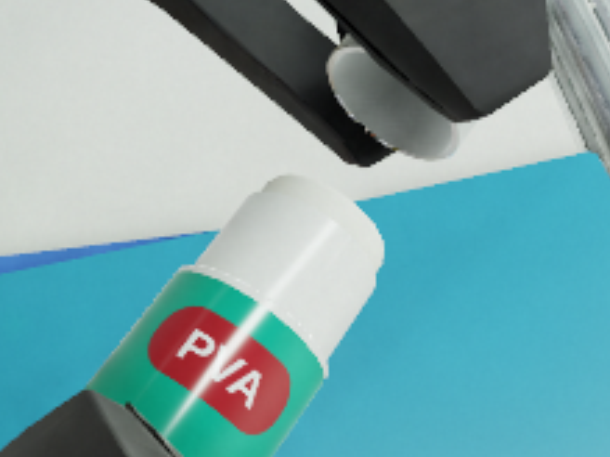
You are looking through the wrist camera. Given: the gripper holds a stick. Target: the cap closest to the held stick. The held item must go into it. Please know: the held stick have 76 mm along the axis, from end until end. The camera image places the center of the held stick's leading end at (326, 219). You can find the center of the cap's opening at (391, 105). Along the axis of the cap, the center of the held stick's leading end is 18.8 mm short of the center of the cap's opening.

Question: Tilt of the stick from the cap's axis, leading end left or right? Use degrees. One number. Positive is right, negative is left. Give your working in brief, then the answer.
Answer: Leading end at (326, 219)
20 mm back along its center line: (225, 359)
If it were straight, that would be at (216, 357)
The difference has a component of 8.2 px right
At about 9.54 px/mm, that's 8.2 / 9.54 = 0.9 mm
Its tail end leans asin(0.9 / 20) = 3° that way, so its leading end points left
Answer: -3
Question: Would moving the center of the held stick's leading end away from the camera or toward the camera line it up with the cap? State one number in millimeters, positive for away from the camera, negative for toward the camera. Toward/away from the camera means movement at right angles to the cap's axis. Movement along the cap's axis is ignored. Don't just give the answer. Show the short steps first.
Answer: Leading end at (326, 219), cap at (391, 105)
Gap along the axis ≈ 18.8 mm
Pushed straight in, it lands at (415, 105)
Its miss has a component of 14.5 px toward the camera
Scale that way ≈ 4.12 px/mm
Offset = 14.5 / 4.12 = 3.5 mm
Answer: 3.5
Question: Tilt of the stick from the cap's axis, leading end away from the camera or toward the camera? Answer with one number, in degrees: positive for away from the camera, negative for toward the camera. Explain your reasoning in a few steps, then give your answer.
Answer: If it were straight, the stick would be seen about 68° from end-on
It's seen about 63° from end-on
Its tail end leans 68 - 63 = 5° toward the camera, so its leading end points away from the camera
Answer: 5
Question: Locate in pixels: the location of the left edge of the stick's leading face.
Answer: (270, 178)
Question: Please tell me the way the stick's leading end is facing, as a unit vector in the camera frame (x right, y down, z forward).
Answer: [0.57, -0.71, 0.40]
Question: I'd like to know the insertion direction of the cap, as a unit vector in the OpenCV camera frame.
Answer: [0.62, -0.72, 0.32]
